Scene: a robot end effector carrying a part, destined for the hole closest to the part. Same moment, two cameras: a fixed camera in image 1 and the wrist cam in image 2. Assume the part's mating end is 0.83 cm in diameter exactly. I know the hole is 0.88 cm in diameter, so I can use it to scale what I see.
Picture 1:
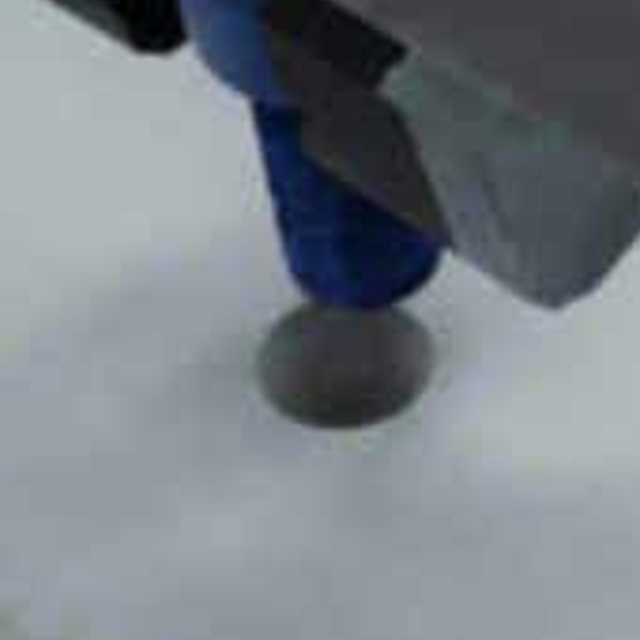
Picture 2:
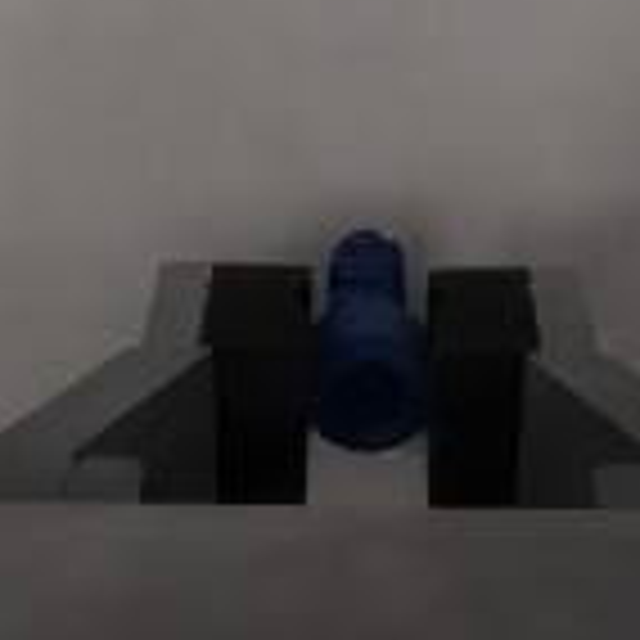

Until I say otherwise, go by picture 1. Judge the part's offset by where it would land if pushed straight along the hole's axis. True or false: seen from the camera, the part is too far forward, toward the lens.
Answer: False
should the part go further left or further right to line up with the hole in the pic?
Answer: further left
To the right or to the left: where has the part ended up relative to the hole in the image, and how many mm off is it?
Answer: To the right, 2 mm
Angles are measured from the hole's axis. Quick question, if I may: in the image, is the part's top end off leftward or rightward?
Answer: It is off 3.0° leftward.
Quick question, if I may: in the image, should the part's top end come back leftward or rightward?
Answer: It should come back 3.0° rightward.
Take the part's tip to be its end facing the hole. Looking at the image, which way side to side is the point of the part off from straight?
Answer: Right
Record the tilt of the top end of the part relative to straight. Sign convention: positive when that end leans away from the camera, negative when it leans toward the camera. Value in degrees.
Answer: -7.2°
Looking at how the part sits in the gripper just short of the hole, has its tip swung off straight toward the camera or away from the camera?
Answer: Its tip has swung 7.2° away from the camera.
